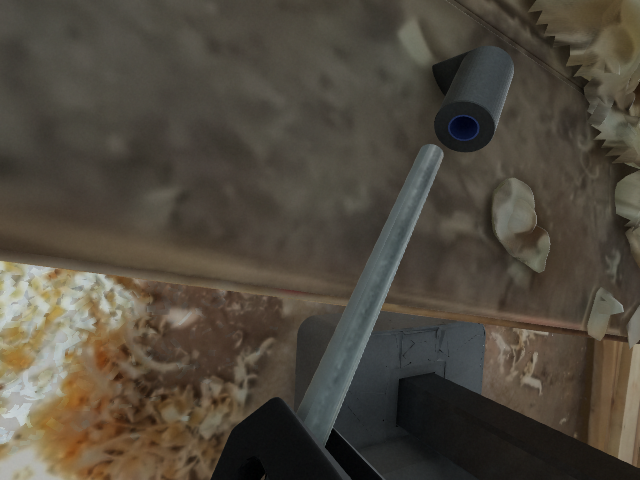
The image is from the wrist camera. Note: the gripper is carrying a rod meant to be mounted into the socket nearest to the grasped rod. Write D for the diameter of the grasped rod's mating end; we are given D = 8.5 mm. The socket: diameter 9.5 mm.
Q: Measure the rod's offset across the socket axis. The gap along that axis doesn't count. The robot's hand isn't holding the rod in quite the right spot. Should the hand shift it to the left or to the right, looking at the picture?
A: It should shift it to the right.
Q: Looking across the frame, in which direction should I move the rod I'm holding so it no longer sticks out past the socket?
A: To the right.
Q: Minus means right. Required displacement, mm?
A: -6.8 mm
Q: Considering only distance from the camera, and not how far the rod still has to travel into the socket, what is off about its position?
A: It is too far from the camera
